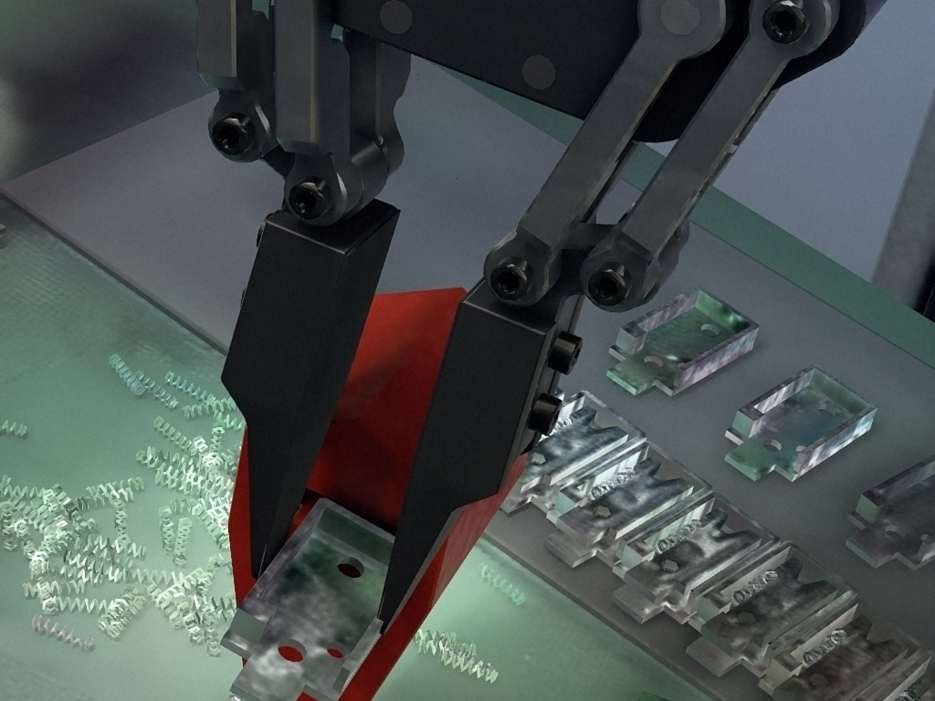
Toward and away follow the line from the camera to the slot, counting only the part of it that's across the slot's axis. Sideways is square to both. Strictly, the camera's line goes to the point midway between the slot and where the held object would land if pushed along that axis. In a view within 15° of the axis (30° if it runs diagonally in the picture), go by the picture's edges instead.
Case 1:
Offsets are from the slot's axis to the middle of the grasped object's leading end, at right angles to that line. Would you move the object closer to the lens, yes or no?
No
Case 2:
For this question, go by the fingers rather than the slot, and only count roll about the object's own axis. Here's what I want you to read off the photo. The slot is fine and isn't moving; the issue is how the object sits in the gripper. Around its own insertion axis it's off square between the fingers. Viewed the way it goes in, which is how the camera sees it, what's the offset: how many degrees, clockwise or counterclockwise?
8 degrees clockwise
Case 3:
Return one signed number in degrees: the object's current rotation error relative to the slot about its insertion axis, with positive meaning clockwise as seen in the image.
9
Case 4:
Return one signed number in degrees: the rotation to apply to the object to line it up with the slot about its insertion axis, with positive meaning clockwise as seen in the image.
-9
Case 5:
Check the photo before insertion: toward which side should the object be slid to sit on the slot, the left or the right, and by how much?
The left, 5.6 mm
